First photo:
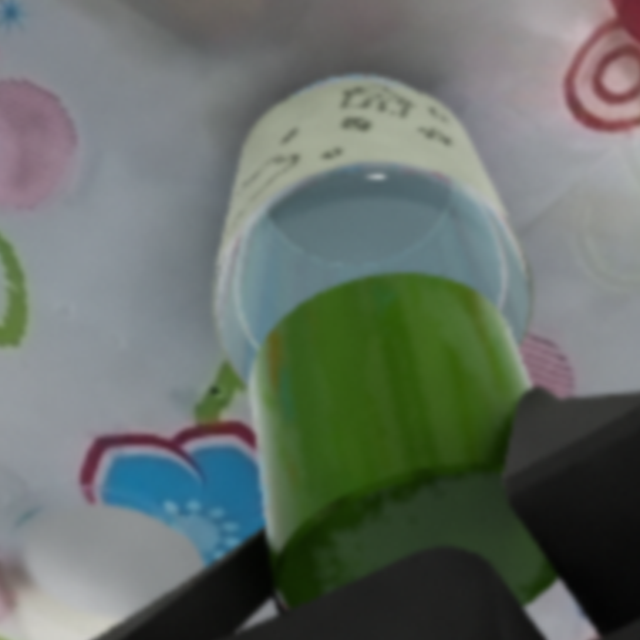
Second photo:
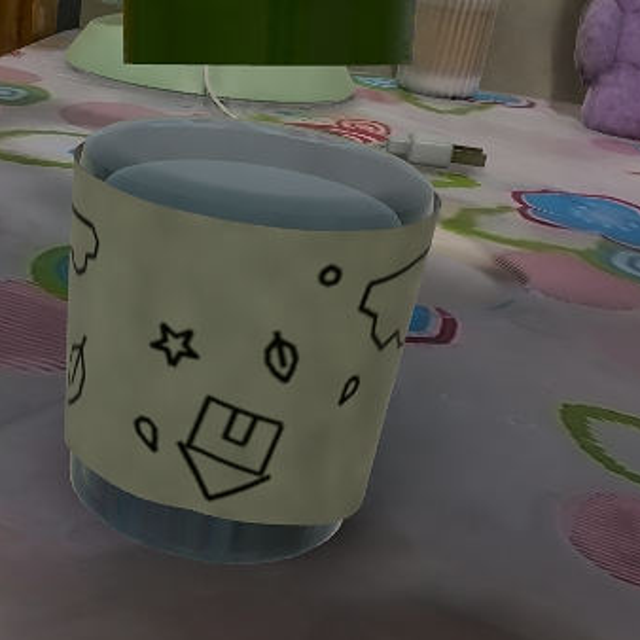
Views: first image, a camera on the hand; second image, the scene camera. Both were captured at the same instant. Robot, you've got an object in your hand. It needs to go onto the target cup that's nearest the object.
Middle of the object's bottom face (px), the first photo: (384, 377)
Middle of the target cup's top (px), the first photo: (375, 318)
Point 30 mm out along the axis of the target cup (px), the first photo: (387, 406)
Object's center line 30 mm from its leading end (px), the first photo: (414, 496)
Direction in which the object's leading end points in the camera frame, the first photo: [-0.17, -0.54, 0.82]
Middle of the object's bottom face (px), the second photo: (265, 63)
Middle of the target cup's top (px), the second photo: (259, 153)
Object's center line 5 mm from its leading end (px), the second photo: (266, 35)
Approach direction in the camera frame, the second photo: [-0.11, 0.91, 0.40]
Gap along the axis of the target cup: 16 mm
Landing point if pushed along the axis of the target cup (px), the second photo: (252, 148)
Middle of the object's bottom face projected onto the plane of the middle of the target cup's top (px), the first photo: (378, 333)

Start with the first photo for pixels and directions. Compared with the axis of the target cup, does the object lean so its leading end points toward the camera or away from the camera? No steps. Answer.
Toward

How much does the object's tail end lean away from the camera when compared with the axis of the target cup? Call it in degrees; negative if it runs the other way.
10

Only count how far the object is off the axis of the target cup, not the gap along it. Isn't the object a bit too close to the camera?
No

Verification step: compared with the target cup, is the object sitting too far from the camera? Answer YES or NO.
YES

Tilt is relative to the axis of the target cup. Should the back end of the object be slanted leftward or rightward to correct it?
It should be slanted leftward.

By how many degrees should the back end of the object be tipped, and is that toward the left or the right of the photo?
4°, toward the left.

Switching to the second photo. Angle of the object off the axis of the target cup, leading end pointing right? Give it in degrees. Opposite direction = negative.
7

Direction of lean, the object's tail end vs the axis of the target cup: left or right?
Left

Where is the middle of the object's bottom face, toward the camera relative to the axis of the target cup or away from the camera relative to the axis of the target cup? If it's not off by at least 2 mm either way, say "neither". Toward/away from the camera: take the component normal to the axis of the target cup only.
Away

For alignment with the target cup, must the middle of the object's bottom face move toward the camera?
Yes
